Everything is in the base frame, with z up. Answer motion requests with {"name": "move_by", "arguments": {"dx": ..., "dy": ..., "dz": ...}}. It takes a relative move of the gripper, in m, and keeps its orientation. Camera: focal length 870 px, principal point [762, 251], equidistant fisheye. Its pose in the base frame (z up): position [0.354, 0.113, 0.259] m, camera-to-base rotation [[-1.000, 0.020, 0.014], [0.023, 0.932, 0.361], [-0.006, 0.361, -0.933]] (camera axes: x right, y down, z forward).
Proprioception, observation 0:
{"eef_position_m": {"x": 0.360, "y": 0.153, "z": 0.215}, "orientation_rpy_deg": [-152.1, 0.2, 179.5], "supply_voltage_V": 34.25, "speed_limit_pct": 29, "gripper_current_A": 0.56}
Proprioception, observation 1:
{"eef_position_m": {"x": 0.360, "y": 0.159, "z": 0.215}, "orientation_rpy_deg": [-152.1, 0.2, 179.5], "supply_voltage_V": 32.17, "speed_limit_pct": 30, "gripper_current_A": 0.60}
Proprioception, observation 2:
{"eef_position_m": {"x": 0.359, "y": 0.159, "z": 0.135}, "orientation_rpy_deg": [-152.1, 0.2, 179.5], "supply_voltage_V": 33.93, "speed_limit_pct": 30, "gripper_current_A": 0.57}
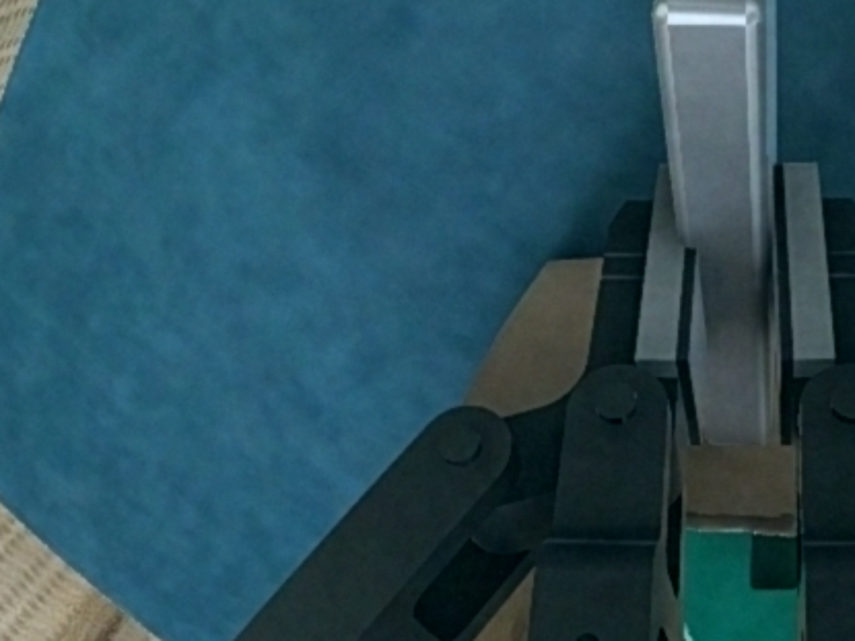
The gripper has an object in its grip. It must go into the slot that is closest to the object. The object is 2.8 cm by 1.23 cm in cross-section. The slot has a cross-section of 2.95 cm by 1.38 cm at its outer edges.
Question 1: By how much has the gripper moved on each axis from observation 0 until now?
{"x": -0.001, "y": 0.006, "z": -0.080}

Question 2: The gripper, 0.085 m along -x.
{"name": "move_by", "arguments": {"dx": -0.085, "dy": 0.000, "dz": 0.000}}

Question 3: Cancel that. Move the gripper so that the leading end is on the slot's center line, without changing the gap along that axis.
{"name": "move_by", "arguments": {"dx": -0.005, "dy": -0.001, "dz": -0.002}}
